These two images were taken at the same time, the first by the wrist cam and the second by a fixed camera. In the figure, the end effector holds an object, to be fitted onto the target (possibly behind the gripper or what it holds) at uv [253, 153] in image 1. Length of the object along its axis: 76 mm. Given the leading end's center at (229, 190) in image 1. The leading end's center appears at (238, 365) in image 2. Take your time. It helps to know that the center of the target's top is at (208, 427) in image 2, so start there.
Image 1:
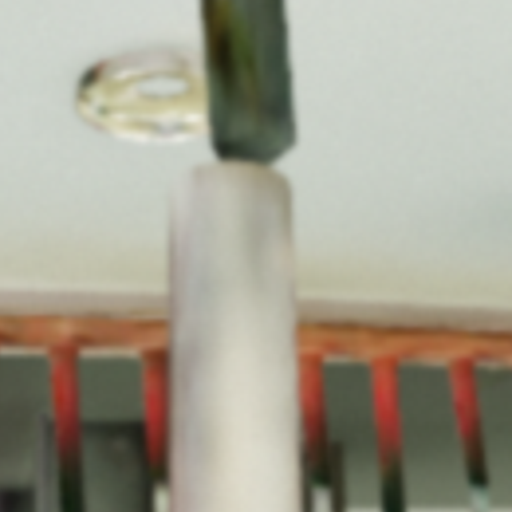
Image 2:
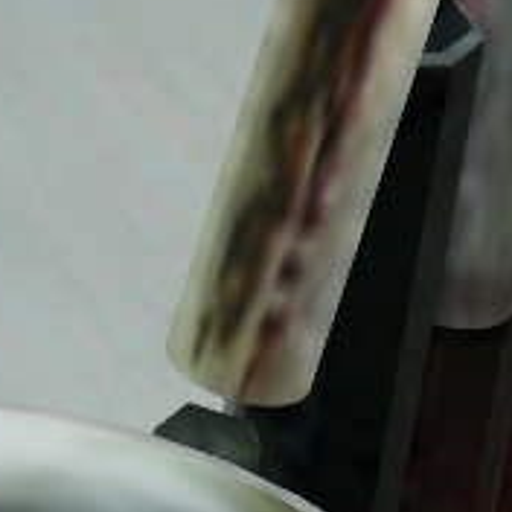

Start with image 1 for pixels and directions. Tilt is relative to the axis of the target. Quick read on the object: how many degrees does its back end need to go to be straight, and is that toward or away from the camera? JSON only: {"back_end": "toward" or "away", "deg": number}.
{"back_end": "away", "deg": 8.0}

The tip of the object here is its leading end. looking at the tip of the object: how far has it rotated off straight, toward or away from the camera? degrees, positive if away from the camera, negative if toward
+8.0°

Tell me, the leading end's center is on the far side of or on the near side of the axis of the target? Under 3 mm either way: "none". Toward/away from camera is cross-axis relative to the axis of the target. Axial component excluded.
none

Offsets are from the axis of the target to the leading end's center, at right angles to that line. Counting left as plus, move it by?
-2.6 mm

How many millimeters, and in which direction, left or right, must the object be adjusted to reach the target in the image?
2.6 mm, right

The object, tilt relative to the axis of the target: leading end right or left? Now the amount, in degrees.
Right, 0.5 deg
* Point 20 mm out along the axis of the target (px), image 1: (260, 339)
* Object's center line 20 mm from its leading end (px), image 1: (233, 375)
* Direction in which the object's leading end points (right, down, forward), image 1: [0.00, -0.97, 0.26]
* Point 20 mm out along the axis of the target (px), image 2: (242, 211)
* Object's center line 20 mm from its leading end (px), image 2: (306, 154)
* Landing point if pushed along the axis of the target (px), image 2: (230, 414)
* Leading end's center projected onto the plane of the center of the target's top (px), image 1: (228, 147)
